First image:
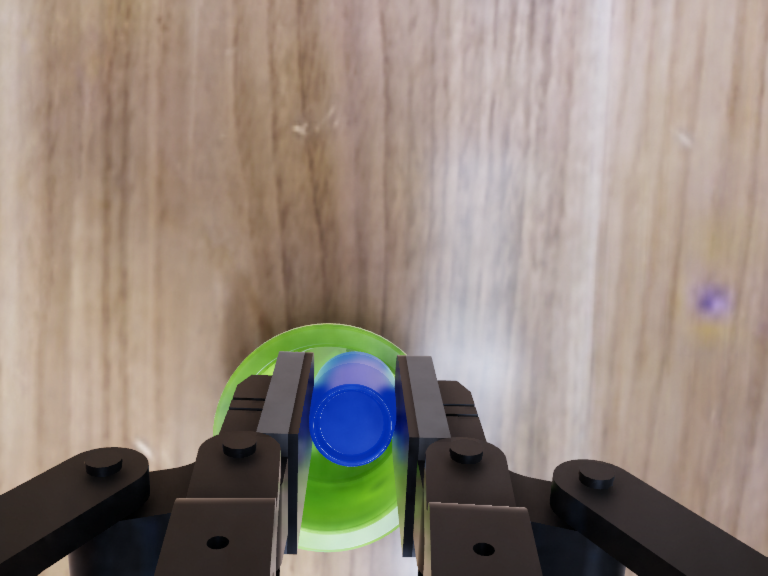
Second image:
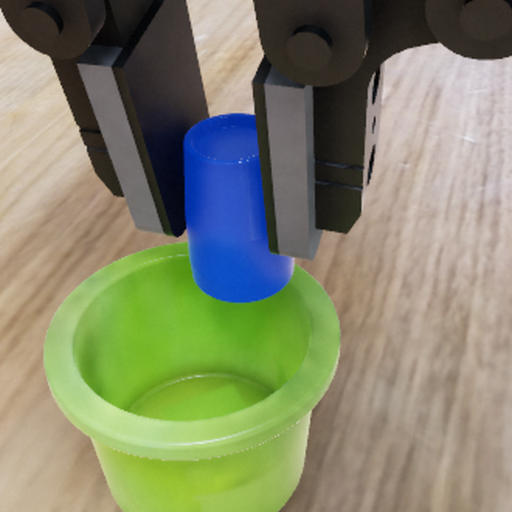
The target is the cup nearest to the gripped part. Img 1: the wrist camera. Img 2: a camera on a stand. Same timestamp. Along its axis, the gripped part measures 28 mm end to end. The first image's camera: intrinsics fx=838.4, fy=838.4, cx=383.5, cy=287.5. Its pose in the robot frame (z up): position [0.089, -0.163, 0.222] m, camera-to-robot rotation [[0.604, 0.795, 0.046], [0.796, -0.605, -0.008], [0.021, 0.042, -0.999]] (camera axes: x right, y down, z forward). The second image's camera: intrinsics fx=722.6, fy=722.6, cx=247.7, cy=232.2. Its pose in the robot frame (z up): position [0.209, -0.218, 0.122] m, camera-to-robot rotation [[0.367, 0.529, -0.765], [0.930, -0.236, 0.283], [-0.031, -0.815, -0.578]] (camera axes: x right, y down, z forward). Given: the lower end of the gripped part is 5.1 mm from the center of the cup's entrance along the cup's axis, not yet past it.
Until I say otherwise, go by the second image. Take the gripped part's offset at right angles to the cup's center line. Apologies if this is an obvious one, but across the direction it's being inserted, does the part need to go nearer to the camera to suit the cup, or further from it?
nearer

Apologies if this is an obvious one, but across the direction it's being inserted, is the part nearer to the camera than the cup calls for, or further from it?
further
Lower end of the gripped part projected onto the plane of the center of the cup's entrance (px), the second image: (244, 290)
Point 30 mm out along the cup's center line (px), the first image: (320, 474)
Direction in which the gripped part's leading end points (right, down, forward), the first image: [-0.01, -0.09, 1.00]
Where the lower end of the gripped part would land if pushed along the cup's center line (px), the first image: (355, 389)
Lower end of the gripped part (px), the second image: (243, 268)

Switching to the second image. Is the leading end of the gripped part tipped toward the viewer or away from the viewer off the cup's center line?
Away

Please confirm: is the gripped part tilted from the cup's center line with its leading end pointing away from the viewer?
Yes
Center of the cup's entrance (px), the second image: (192, 325)
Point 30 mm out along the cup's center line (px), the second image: (177, 179)
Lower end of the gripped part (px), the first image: (355, 393)
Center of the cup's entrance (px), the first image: (327, 439)
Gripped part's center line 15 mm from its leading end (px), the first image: (353, 409)

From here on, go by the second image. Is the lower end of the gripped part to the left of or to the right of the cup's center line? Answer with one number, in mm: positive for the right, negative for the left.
10

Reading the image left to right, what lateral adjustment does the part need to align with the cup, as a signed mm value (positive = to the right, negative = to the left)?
-10 mm
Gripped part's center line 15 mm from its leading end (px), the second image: (237, 201)

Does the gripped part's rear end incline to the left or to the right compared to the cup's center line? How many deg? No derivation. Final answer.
2° left

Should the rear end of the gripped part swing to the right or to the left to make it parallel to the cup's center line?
Right

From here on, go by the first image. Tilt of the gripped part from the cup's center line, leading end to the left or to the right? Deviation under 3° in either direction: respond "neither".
neither
